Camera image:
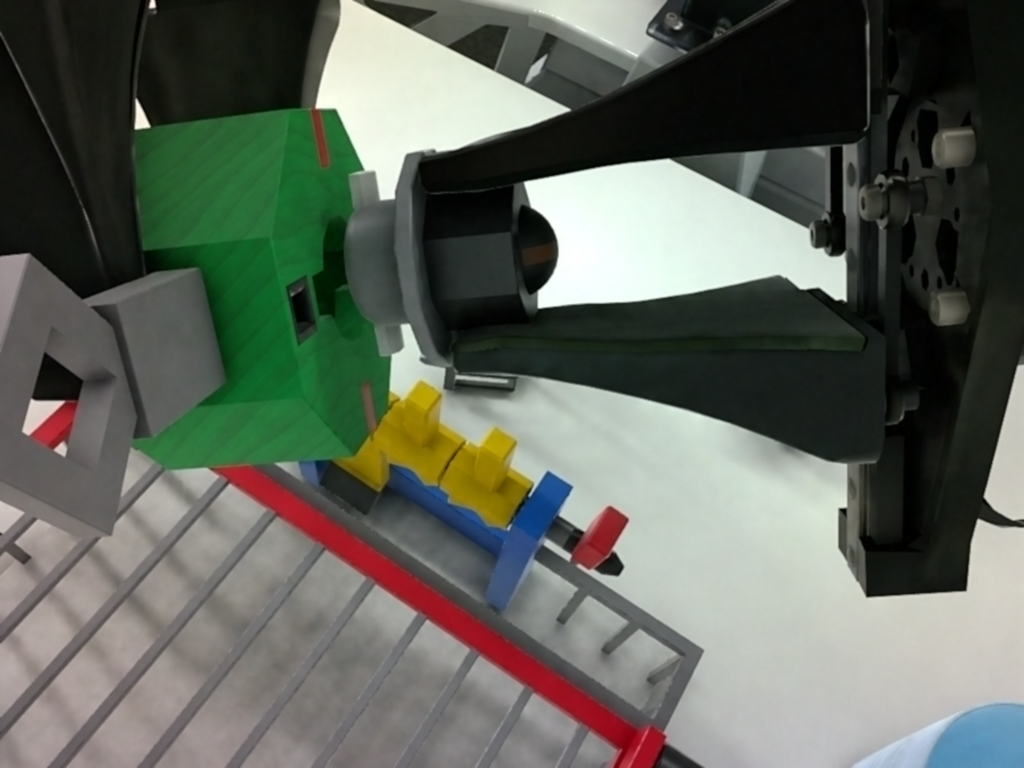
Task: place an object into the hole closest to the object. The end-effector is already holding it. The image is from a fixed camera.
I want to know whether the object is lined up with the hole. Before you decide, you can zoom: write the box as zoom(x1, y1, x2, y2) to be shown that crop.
zoom(270, 100, 640, 470)
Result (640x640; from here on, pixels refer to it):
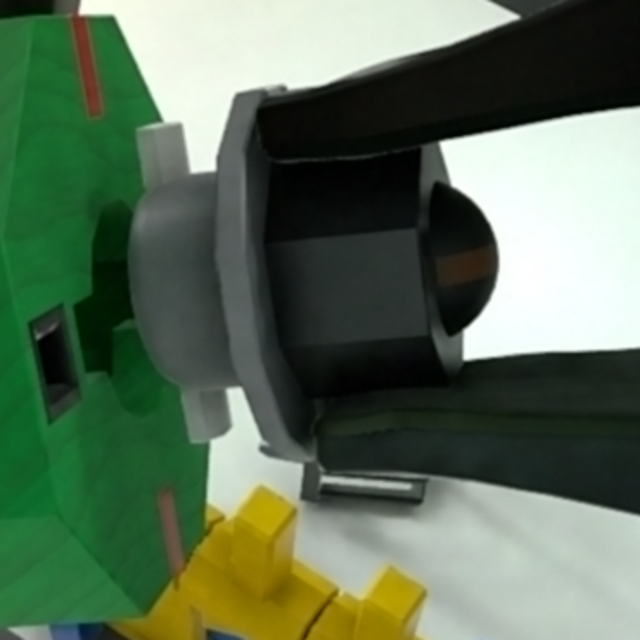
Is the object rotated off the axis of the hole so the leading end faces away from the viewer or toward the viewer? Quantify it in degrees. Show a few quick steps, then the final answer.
If it were straight, the object would be seen about 73° from end-on
It's seen about 70° from end-on
Its tail end leans 73 - 70 = 3° toward the viewer, so its leading end points away from the viewer
Answer: away, 3°
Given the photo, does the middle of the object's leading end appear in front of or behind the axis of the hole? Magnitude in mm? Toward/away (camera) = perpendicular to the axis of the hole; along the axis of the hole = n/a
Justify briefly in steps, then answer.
Leading end at (164, 286), hole at (130, 310)
Gap along the axis ≈ 5.8 mm
Pushed straight in, it lands at (114, 291)
Its miss has a component of 13.1 px toward the viewer
Scale that way ≈ 2.77 px/mm
Offset = 13.1 / 2.77 = 4.7 mm
Answer: in front, 4.7 mm
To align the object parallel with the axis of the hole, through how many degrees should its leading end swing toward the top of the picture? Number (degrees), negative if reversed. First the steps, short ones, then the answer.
Leading end at (164, 286)
30 mm back along its center line: (425, 261)
If it were straight, that would be at (428, 259)
The difference has a component of 2.1 px toward the bottom of the picture
At about 9.29 px/mm, that's 2.1 / 9.29 = 0.2 mm
Its tail end leans asin(0.2 / 30) = 0° that way
Answer: 0
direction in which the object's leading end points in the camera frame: [-0.98, 0.06, 0.19]
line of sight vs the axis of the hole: 72°
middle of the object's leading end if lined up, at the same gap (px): (178, 305)
